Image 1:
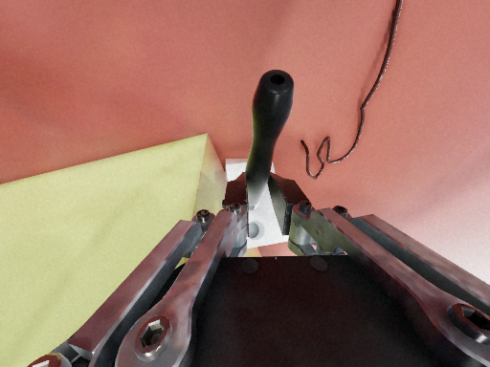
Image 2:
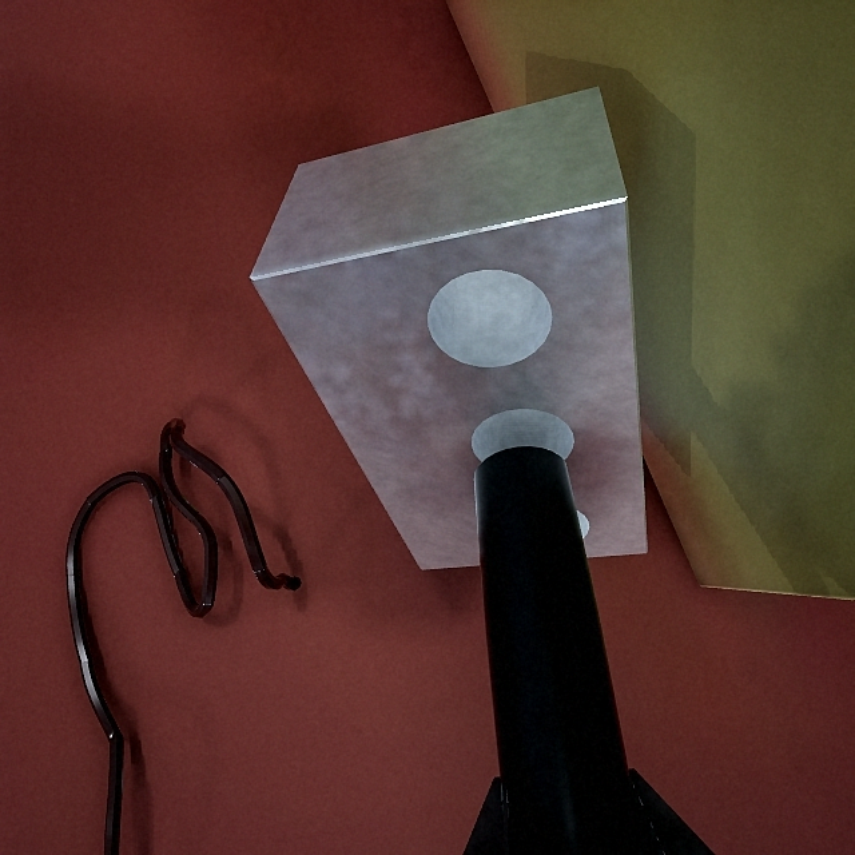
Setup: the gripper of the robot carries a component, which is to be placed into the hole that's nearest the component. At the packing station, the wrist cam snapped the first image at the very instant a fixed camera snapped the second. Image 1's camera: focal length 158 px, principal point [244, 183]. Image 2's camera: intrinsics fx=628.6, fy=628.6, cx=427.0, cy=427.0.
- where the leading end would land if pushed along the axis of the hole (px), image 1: [251, 198]
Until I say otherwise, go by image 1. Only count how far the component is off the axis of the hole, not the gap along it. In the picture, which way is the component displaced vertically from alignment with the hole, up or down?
Up
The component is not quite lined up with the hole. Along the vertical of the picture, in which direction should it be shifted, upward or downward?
Downward
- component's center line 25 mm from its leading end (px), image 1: [253, 191]
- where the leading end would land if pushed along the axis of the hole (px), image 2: [519, 452]
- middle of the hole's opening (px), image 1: [250, 201]
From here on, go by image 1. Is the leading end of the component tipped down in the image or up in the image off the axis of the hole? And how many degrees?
5° down
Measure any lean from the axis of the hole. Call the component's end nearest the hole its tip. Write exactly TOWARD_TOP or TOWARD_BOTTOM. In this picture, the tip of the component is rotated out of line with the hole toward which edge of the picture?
TOWARD_BOTTOM
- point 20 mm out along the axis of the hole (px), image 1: [253, 198]
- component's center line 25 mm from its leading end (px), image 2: [536, 582]
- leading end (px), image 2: [519, 470]
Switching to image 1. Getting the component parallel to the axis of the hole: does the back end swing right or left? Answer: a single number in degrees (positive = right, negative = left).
6
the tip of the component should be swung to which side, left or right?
left
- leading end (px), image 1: [251, 197]
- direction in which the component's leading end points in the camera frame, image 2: [-0.04, -0.80, 0.60]
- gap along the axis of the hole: 0.0050 m
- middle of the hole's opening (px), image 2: [522, 443]
